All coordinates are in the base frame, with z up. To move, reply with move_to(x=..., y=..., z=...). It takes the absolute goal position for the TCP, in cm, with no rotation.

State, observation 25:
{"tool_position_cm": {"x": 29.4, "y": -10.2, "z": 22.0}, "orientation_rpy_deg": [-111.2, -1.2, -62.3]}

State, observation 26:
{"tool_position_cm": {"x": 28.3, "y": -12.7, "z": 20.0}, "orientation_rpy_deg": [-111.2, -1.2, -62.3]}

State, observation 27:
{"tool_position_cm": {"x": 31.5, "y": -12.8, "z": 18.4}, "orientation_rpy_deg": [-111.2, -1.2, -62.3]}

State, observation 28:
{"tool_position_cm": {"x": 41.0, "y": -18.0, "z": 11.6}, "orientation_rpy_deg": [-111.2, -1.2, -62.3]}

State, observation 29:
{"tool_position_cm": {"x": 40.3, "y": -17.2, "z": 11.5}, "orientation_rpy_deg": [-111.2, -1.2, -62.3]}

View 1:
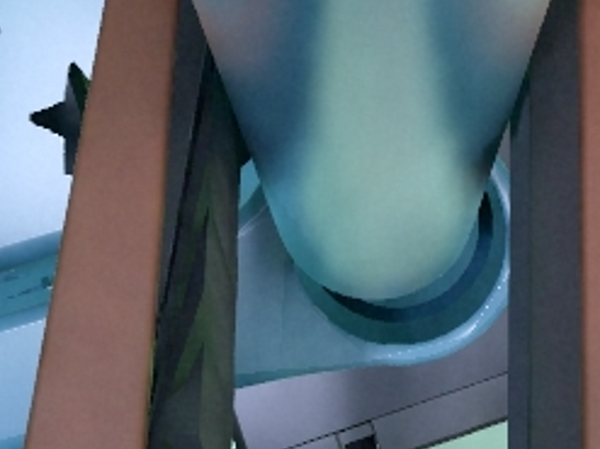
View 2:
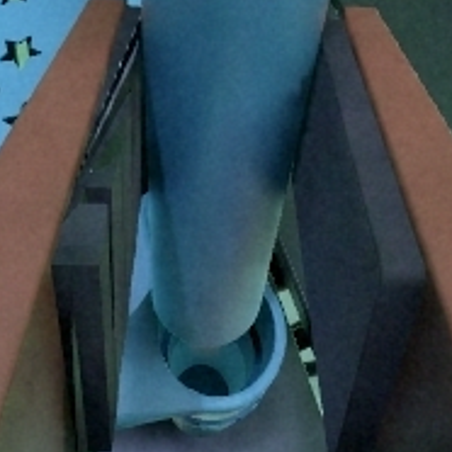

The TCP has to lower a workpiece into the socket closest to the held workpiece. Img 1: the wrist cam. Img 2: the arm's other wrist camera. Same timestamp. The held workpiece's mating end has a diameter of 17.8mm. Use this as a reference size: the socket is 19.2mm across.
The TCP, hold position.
move_to(x=40.3, y=-17.2, z=11.5)
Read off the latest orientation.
[-111.2, -1.2, -62.3]
